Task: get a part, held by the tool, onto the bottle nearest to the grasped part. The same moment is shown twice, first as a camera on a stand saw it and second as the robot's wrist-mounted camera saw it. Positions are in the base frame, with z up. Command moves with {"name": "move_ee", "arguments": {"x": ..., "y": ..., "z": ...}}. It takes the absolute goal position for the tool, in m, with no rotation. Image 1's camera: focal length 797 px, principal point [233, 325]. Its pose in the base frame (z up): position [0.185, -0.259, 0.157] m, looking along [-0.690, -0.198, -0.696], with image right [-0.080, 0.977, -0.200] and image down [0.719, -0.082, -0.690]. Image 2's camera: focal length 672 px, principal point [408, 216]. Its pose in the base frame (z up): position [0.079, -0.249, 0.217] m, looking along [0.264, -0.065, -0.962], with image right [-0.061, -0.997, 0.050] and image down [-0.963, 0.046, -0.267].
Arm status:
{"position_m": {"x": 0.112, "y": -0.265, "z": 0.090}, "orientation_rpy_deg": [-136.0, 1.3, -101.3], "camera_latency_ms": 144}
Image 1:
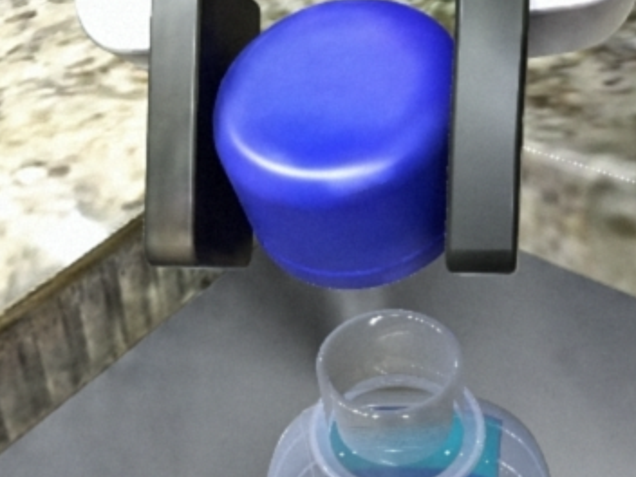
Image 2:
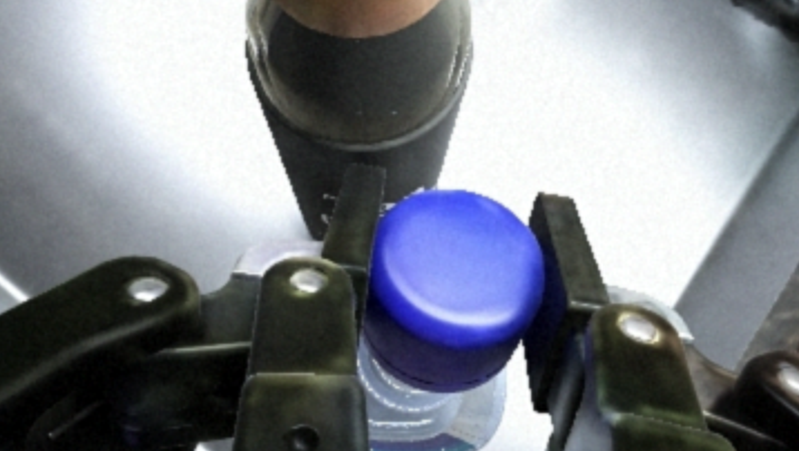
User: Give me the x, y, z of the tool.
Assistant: {"x": 0.112, "y": -0.265, "z": 0.090}
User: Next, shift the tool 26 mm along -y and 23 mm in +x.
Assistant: {"name": "move_ee", "arguments": {"x": 0.135, "y": -0.291, "z": 0.090}}
